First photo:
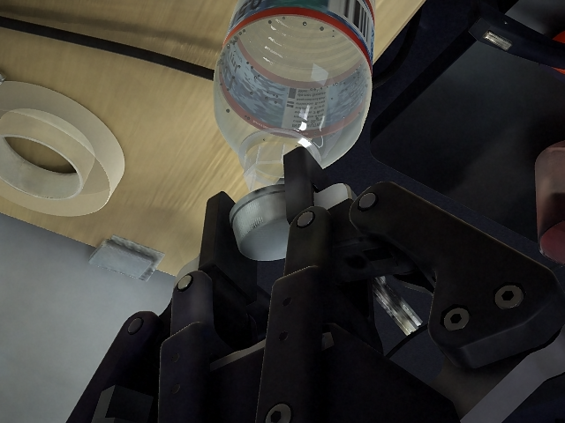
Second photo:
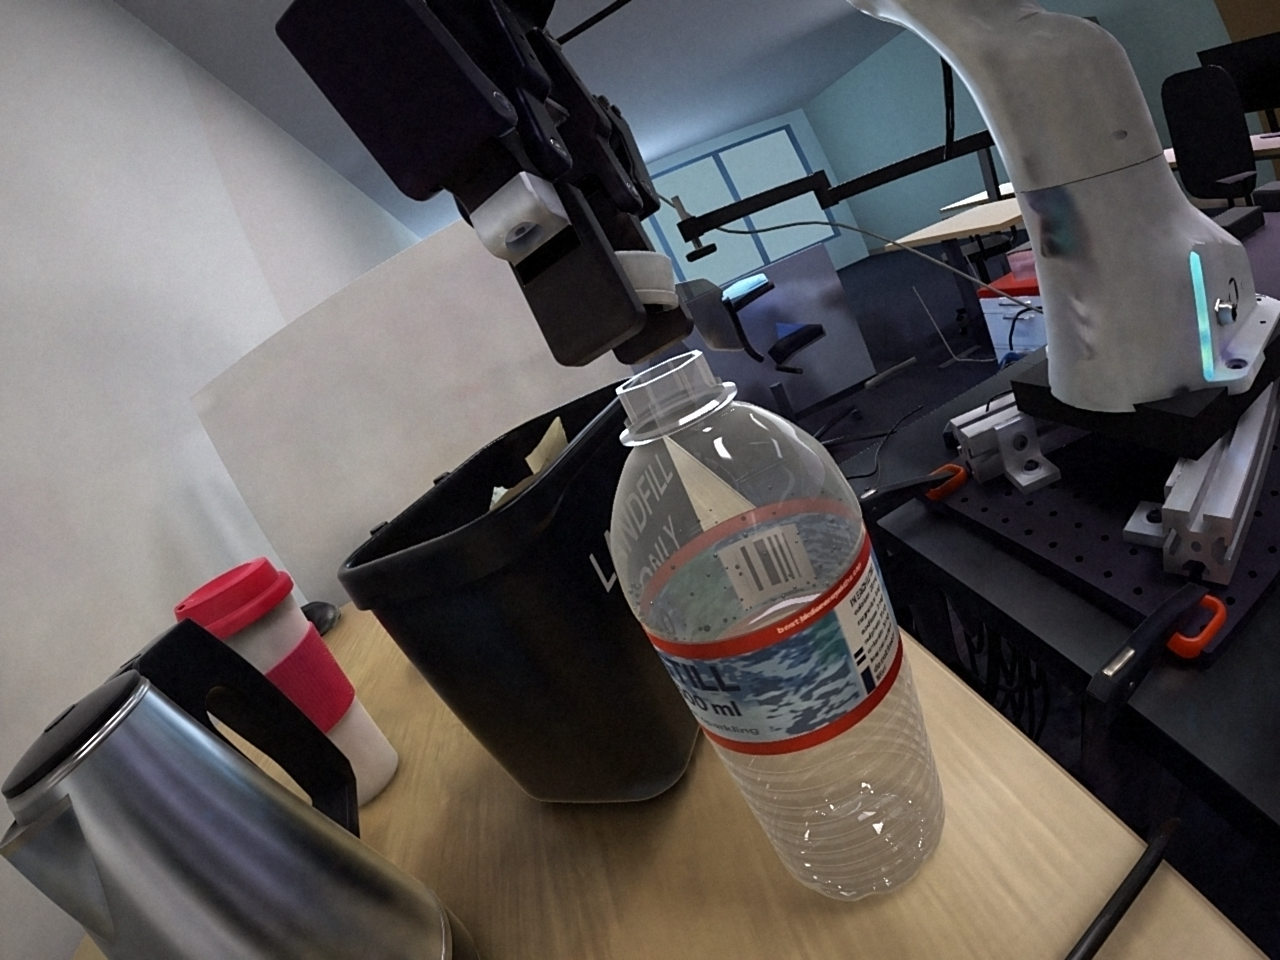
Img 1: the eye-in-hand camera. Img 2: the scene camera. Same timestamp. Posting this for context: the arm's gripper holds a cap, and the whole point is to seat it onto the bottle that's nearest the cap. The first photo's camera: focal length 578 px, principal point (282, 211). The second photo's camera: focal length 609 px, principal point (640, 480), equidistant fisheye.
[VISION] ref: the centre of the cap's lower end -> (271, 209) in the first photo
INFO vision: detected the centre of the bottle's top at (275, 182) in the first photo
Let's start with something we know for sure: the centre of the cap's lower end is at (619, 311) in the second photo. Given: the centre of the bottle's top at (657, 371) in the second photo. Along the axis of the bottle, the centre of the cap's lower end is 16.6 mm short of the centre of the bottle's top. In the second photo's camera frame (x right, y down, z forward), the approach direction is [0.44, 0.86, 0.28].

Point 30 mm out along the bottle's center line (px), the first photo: (262, 251)
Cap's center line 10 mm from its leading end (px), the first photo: (278, 234)
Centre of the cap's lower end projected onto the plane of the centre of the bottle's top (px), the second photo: (649, 372)
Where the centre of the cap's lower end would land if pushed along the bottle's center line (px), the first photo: (278, 172)
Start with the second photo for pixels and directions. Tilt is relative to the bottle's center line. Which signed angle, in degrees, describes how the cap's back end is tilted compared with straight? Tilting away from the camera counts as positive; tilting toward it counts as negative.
+8°
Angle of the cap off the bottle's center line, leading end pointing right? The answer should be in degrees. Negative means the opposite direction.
-21
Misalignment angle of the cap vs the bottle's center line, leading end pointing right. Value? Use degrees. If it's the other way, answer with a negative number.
-21
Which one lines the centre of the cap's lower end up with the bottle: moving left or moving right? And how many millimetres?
Right, 2.0 mm
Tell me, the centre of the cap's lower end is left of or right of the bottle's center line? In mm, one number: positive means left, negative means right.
2.0
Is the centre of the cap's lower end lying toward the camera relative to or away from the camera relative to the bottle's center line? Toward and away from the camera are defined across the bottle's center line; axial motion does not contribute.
Away
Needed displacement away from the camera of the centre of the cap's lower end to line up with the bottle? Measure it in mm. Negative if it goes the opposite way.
-4.8
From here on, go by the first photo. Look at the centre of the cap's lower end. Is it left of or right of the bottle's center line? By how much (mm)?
Right, 0.5 mm
